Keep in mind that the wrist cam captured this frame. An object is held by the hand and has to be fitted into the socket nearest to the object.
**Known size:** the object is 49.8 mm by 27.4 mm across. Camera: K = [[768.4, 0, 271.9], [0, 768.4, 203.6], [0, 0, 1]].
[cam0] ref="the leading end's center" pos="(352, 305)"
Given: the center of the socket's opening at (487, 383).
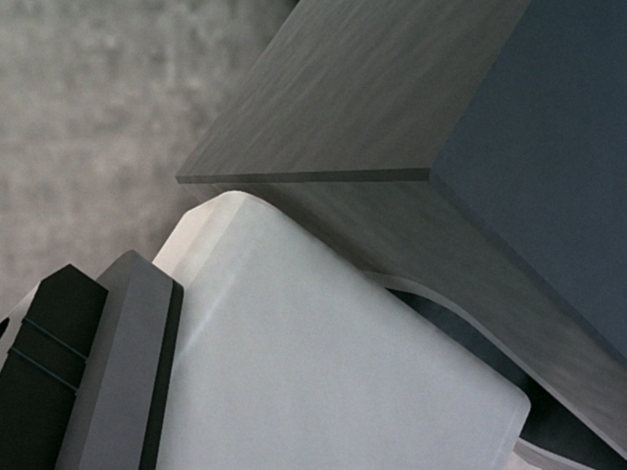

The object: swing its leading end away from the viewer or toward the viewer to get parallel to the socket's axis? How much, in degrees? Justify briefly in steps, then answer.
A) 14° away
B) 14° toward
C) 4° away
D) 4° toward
If it were straight, the object would be seen about 78° from end-on
It's seen about 74° from end-on
Its back end leans 78 - 74 = 4° toward the viewer, so its leading end points away from the viewer
Final answer: D

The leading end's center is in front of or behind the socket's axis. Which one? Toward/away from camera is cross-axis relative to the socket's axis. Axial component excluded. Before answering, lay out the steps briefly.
Leading end at (352, 305), socket at (487, 383)
Gap along the axis ≈ 2.4 mm
Pushed straight in, it lands at (361, 290)
Its miss has a component of 16.6 px toward the viewer
Scale that way ≈ 1.57 px/mm
Offset = 16.6 / 1.57 = 10.6 mm
Final answer: in front

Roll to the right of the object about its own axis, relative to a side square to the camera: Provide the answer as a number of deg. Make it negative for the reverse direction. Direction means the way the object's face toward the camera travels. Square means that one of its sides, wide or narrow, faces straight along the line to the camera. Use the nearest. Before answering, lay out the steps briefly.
Across its leading end, its midline runs from (206, 198) to (484, 400)
Square to the camera, that would run from (196, 218) to (520, 398)
So it's rolled about 24° to the right
Final answer: 24

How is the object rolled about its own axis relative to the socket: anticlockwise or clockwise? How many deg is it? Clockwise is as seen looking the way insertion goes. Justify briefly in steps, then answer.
Across its leading end, its midline runs from (206, 198) to (484, 400)
Matched to the socket, that would run from (219, 195) to (464, 397)
So it's rolled about 10° anticlockwise
Final answer: anticlockwise, 10°

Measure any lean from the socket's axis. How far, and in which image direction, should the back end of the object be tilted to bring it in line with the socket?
3° to the left

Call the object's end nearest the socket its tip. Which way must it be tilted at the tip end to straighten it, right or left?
right
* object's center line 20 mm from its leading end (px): (280, 437)
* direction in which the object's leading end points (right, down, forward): [0.50, -0.80, 0.34]
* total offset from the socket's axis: 23.6 mm
